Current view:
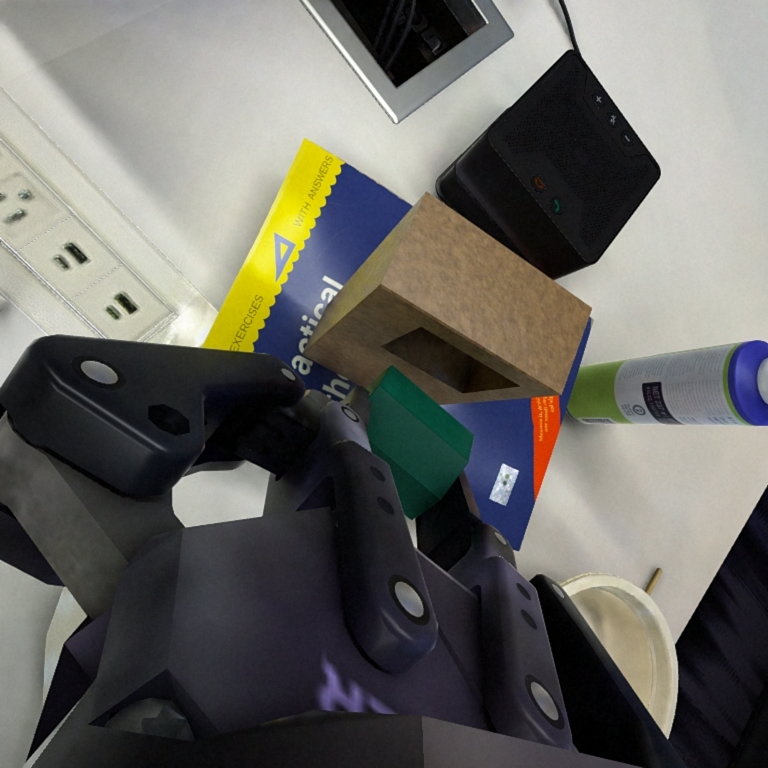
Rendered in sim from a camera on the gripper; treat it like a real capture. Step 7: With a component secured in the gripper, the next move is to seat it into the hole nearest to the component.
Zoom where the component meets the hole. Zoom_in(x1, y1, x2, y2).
zoom_in(310, 230, 600, 520)
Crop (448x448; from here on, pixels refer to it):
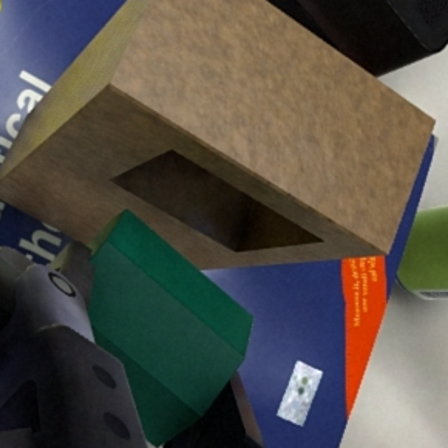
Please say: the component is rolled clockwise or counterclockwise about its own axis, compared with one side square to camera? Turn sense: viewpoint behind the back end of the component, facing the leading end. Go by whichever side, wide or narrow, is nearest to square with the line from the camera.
clockwise
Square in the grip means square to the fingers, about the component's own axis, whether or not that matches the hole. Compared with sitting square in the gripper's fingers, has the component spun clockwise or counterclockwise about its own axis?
counterclockwise
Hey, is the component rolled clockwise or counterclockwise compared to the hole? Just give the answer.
counterclockwise
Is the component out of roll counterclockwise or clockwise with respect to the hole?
counterclockwise
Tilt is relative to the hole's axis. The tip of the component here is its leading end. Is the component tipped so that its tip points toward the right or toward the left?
Its tip points toward the right.
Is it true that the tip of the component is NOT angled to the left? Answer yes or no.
yes
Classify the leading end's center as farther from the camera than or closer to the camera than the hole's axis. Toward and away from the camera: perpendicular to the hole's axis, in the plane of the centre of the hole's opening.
farther
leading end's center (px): (182, 265)
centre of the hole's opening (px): (208, 208)
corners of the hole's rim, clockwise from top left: (107, 180), (171, 149), (326, 241), (235, 252)
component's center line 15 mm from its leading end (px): (144, 313)
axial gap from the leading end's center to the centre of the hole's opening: 1.48 cm
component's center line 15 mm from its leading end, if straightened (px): (157, 321)
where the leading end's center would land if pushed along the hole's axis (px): (205, 212)
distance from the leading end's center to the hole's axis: 0.36 cm
